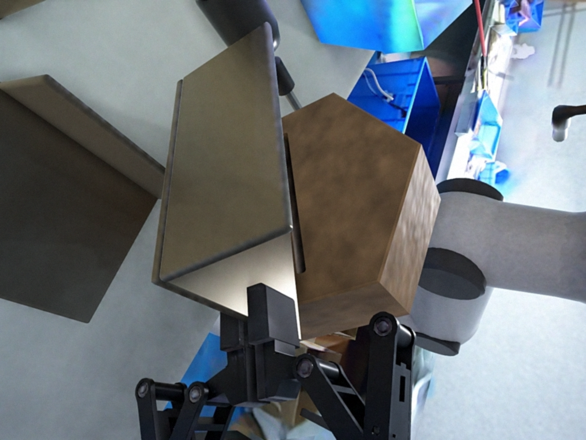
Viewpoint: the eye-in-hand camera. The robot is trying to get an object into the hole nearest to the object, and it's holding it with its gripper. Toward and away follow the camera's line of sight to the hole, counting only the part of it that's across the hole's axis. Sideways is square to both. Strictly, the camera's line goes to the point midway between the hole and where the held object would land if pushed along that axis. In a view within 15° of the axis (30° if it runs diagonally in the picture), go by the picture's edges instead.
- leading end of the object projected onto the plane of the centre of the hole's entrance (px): (292, 252)

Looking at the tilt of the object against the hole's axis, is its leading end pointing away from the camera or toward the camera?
toward
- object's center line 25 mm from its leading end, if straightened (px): (259, 226)
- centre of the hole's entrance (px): (291, 195)
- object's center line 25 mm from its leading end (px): (256, 225)
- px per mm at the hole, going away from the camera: 1.6
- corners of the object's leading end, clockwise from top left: (280, 183), (285, 181), (302, 339), (295, 341)

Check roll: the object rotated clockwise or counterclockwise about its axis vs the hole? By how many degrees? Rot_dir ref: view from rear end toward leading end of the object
0 degrees
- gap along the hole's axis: 2.0 mm

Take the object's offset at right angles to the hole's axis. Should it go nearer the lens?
No

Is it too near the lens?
Yes
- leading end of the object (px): (289, 250)
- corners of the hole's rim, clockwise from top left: (280, 135), (287, 132), (306, 271), (296, 274)
